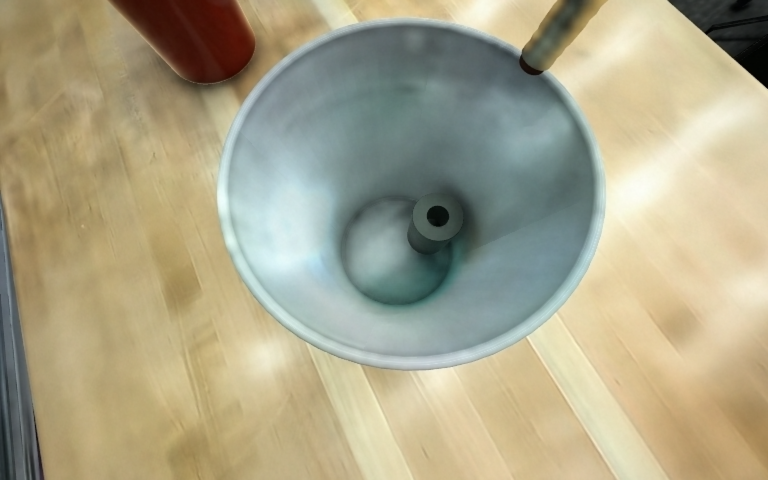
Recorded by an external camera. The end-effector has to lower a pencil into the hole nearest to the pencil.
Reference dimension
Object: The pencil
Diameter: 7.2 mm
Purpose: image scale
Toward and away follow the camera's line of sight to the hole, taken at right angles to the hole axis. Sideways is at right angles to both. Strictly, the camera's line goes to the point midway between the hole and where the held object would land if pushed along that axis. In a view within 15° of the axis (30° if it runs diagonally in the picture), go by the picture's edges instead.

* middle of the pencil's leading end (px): (529, 67)
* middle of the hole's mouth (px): (437, 216)
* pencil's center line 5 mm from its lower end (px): (547, 43)
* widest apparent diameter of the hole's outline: 23 px
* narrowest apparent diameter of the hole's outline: 21 px
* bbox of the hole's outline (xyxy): [426, 205, 449, 226]
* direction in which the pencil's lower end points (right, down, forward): [-0.18, 0.29, 0.94]
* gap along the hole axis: 82 mm
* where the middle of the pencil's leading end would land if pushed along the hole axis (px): (447, 204)
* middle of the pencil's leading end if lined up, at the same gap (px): (507, 93)
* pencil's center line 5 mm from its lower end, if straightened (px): (543, 44)

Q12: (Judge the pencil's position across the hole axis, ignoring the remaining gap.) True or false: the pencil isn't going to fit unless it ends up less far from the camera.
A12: True

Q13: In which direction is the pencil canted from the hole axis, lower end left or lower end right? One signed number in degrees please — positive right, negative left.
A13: -8

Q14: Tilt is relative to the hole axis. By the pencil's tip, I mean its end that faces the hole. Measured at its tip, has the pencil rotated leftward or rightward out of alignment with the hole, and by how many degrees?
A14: Leftward, 8°

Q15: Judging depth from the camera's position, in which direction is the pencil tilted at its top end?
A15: Away from the camera's position

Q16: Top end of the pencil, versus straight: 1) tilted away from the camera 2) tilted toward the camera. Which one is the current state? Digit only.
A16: 1
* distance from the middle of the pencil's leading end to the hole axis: 9 mm
